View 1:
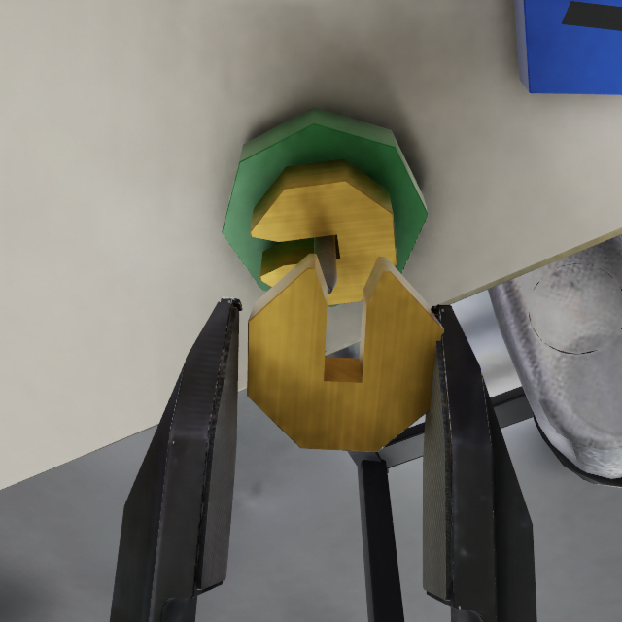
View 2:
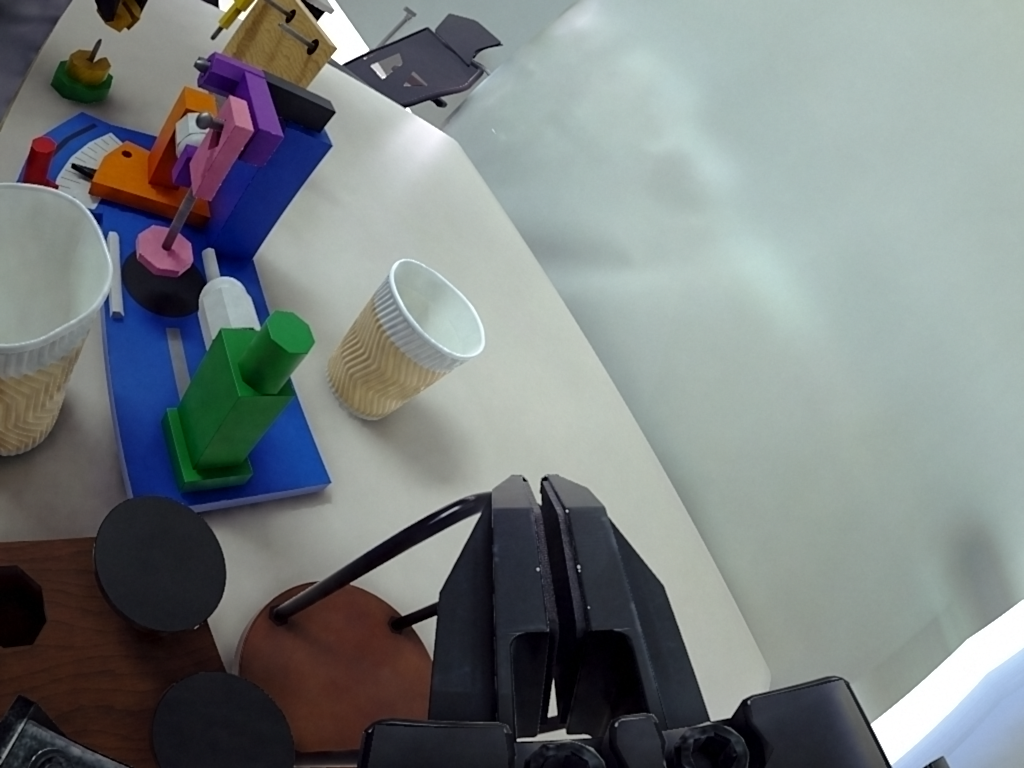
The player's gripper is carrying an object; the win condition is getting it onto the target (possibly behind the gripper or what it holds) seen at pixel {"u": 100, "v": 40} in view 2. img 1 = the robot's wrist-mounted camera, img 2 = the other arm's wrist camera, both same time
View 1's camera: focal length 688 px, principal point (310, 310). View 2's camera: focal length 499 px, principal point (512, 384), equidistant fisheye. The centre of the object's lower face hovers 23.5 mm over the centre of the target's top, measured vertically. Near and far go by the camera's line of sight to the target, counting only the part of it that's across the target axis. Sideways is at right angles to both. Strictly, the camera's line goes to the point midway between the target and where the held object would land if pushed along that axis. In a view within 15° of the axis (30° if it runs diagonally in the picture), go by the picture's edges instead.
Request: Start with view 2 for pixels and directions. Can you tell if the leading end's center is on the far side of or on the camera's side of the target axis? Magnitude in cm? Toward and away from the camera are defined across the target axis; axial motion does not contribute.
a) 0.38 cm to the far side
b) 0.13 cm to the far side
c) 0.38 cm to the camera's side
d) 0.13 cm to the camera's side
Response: c

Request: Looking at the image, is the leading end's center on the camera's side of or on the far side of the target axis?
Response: camera's side

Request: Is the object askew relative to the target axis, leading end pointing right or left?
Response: left

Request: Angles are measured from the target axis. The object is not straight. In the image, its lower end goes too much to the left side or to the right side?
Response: left

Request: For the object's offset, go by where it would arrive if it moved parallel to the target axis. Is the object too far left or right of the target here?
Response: right
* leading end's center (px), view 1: (342, 341)
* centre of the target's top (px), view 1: (326, 287)
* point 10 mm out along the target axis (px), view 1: (326, 312)
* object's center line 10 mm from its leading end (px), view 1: (343, 358)
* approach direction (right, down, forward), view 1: [0.00, -0.59, 0.81]
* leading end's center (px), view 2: (113, 15)
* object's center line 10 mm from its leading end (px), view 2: (122, 6)
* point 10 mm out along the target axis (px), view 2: (105, 29)
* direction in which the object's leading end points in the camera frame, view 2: [-0.90, 0.40, 0.19]
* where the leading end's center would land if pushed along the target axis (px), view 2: (100, 42)
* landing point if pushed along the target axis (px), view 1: (338, 278)
